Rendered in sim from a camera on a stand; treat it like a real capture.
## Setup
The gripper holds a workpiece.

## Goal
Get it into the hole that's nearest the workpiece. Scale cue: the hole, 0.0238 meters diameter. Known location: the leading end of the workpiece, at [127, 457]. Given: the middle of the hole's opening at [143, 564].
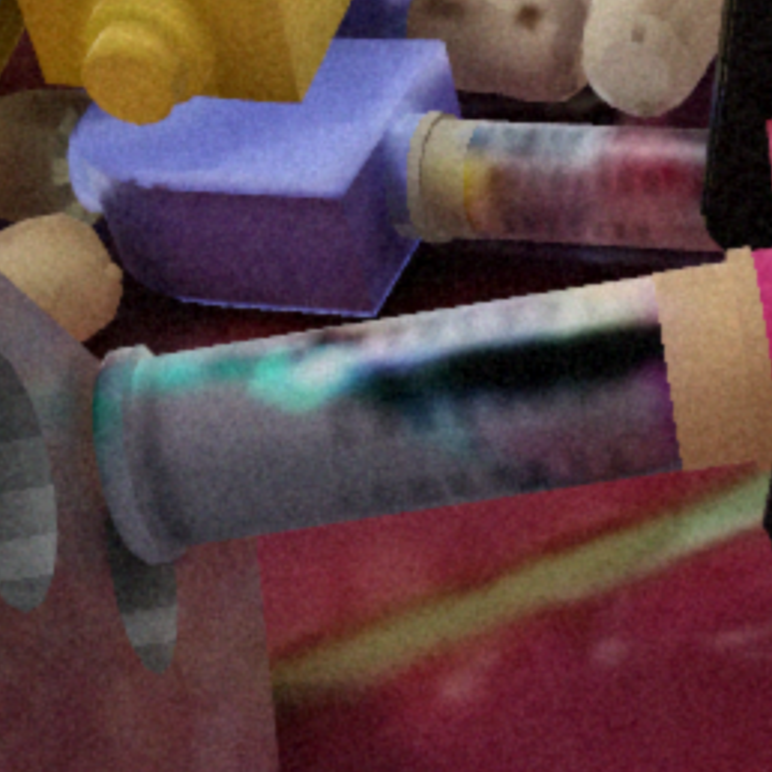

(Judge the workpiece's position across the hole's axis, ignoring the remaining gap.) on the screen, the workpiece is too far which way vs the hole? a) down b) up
b
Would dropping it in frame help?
Yes
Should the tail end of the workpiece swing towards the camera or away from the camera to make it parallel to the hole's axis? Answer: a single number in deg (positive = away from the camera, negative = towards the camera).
0.5
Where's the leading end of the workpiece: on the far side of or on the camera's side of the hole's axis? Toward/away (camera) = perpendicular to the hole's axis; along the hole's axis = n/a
Camera's side
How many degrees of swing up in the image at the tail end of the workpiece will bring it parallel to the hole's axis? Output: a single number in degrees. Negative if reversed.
0.4
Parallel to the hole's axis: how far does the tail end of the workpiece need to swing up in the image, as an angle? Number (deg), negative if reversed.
0.4
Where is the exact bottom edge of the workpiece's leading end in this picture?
[144, 565]
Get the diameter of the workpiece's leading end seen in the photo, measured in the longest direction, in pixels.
218
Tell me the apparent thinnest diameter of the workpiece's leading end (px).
64
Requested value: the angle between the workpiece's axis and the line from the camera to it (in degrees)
73.2
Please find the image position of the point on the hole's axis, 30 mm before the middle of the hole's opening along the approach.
[415, 520]
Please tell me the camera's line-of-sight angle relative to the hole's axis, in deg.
73.7
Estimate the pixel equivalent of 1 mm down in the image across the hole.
9.2
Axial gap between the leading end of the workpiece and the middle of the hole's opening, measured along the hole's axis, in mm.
1.1 mm
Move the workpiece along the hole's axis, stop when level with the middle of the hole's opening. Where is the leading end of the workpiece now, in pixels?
[117, 459]
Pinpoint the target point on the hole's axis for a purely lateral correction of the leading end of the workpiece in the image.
[153, 562]
